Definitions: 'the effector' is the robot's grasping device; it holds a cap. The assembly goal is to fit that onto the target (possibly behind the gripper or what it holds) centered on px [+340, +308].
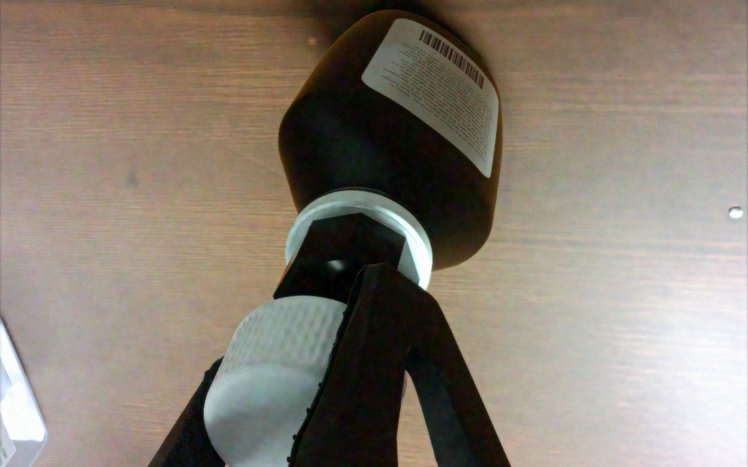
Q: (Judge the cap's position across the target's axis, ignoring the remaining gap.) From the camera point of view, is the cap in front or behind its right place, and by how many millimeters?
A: Behind, 3 mm

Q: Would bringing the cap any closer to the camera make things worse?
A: No

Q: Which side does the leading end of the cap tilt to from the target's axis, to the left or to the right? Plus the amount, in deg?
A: 0°

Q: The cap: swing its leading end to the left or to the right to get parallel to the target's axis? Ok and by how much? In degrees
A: 0°

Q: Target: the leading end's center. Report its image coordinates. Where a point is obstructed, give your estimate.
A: (318, 368)

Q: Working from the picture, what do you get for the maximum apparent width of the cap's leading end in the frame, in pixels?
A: 180

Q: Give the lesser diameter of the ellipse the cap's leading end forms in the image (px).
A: 133

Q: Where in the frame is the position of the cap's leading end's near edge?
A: (342, 301)

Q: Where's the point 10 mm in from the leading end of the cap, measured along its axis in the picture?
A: (303, 409)

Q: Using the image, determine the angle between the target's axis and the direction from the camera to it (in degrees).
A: 40

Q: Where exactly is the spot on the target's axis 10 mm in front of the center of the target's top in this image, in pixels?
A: (328, 344)

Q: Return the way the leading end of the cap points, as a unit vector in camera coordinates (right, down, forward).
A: [0.17, -0.52, 0.84]

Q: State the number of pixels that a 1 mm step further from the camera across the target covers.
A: 4.3

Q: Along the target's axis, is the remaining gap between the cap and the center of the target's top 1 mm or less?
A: no

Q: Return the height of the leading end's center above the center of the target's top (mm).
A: 13

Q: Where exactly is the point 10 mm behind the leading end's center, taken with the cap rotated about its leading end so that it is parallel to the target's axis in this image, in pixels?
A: (303, 410)

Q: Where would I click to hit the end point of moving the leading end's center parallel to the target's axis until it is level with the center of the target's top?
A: (335, 319)

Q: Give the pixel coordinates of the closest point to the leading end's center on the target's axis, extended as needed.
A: (323, 357)
